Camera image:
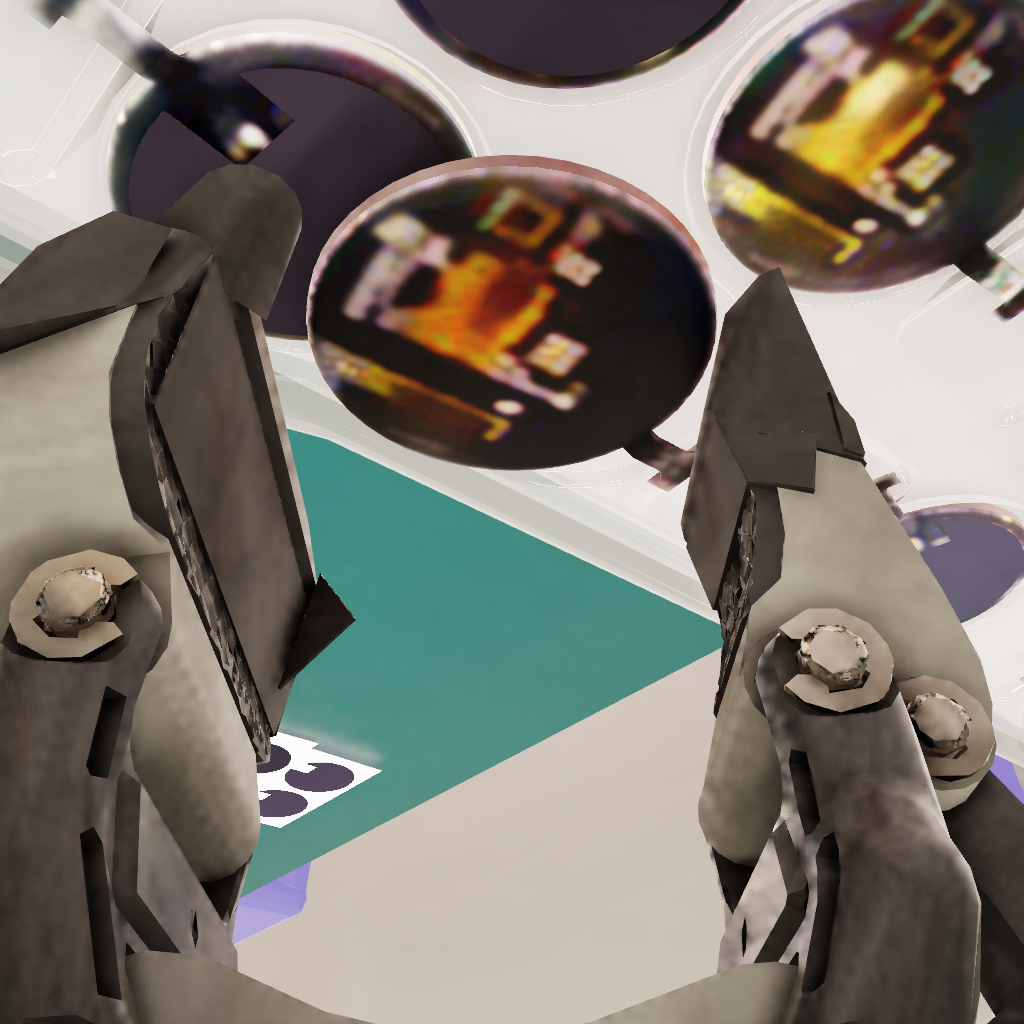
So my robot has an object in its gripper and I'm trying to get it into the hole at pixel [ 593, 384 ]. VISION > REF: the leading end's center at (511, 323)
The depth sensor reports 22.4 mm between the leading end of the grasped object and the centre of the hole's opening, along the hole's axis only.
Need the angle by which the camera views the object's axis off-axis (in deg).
43.4°
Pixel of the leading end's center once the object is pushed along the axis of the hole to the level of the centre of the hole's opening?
(499, 199)
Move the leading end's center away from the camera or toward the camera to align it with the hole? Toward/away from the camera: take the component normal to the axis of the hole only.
Away
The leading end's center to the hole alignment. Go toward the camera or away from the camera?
Away
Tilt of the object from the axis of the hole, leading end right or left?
Right
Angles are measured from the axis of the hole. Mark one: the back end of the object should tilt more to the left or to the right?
right
